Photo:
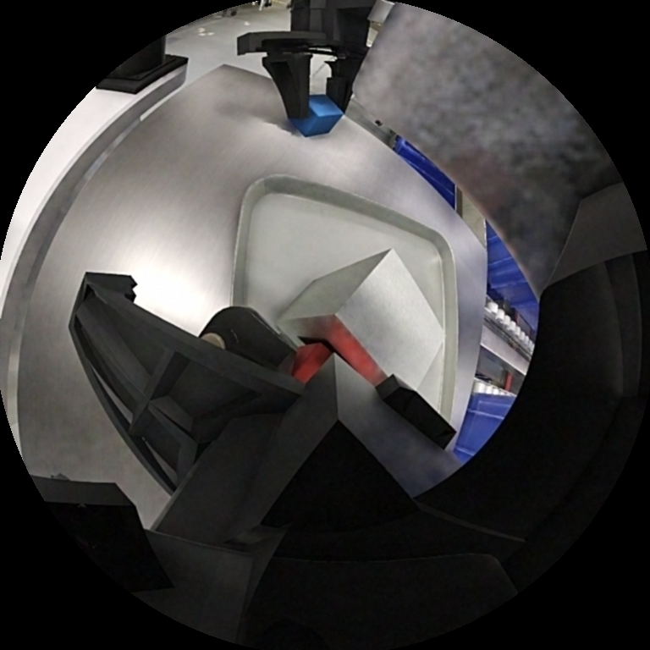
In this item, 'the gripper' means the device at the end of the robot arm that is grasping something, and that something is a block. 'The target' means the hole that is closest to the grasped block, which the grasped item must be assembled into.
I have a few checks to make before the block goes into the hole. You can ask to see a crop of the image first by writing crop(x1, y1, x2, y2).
crop(250, 300, 390, 440)
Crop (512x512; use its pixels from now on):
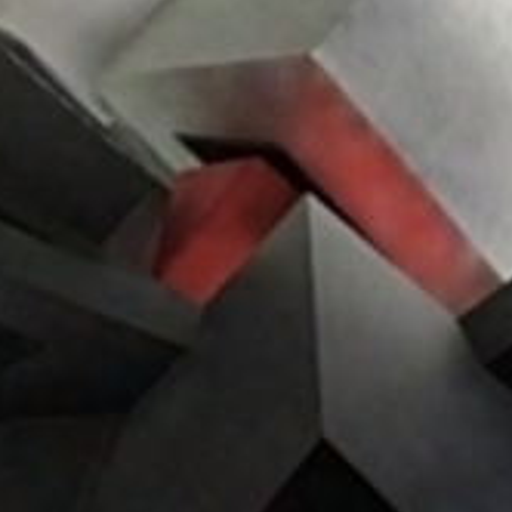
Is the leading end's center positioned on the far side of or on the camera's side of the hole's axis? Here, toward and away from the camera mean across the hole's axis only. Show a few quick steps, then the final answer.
Leading end at (297, 233), hole at (296, 219)
Gap along the axis ≈ 2.6 mm
Pushed straight in, it lands at (307, 221)
Its miss has a component of 5.4 px towards the camera
Scale that way ≈ 1.48 px/mm
Offset = 5.4 / 1.48 = 3.6 mm
Answer: Camera's side
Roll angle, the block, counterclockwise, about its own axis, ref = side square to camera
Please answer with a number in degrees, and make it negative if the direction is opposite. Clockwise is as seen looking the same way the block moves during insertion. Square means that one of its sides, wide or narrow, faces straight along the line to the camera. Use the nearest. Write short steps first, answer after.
Across its leading end, its midline runs from (216, 159) to (372, 299)
Square to the camera, that would run from (209, 165) to (385, 299)
So it's rolled about 19° clockwise
Answer: -19
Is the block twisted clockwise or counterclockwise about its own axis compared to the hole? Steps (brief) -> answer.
Across its leading end, its midline runs from (216, 159) to (372, 299)
Matched to the hole, that would run from (223, 159) to (363, 297)
So it's rolled about 9° counterclockwise
Answer: Counterclockwise
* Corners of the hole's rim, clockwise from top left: (179, 139), (281, 150), (429, 307), (306, 267)
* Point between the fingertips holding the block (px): (228, 319)
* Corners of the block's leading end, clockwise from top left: (184, 165), (258, 152), (432, 311), (324, 290)
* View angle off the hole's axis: 76°
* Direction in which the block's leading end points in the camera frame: [0.60, -0.72, 0.34]
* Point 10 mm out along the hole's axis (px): (258, 265)
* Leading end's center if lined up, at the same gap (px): (286, 230)
